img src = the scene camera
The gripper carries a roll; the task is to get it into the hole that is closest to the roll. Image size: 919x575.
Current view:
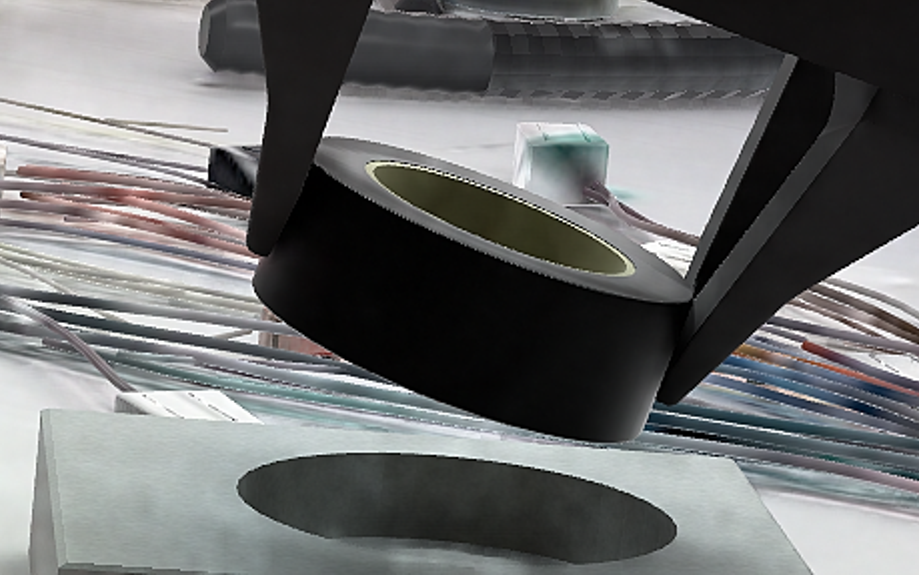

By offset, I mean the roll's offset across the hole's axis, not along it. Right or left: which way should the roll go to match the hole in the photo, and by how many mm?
Right, 3.6 mm
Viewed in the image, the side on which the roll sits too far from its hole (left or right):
Left
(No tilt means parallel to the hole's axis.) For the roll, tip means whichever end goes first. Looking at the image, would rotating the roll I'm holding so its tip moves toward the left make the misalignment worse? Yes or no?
Yes
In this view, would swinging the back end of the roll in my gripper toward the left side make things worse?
No
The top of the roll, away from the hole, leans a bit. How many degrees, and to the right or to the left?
15.4° to the right
